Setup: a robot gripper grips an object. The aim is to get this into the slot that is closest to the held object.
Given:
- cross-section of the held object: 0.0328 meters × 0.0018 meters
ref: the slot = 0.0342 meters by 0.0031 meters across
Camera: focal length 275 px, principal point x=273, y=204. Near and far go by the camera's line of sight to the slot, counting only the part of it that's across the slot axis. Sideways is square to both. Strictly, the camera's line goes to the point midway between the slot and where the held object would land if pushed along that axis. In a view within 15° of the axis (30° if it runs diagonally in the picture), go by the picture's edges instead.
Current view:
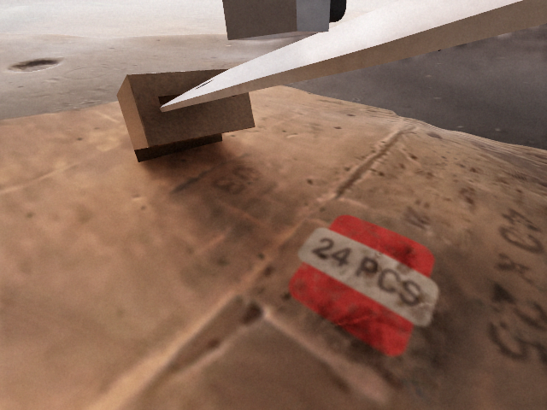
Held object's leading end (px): x=193, y=90
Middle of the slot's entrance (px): x=200, y=96
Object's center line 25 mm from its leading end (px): x=217, y=82
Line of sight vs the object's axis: 19.2 degrees
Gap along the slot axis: 3.2 mm
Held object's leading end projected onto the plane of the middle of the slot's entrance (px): x=191, y=92
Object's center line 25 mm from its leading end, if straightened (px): x=218, y=75
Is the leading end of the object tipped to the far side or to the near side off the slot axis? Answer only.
Far side
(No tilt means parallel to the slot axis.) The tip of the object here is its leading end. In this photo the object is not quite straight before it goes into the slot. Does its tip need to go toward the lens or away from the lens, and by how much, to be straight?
Toward the lens, 3.5°
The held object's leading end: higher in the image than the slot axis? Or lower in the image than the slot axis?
Higher
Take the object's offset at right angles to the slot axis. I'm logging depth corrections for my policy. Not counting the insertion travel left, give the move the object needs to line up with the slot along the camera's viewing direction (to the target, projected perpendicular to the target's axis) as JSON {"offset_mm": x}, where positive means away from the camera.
{"offset_mm": 2.6}
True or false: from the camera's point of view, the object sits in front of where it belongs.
True
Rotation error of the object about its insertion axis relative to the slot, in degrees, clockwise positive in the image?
-20.0
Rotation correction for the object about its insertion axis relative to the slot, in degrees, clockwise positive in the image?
+20.0
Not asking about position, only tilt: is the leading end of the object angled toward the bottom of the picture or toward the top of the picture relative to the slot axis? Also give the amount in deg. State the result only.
4.0 degrees up
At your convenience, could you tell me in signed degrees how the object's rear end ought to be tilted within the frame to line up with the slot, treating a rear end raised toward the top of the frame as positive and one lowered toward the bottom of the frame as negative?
+4.0°
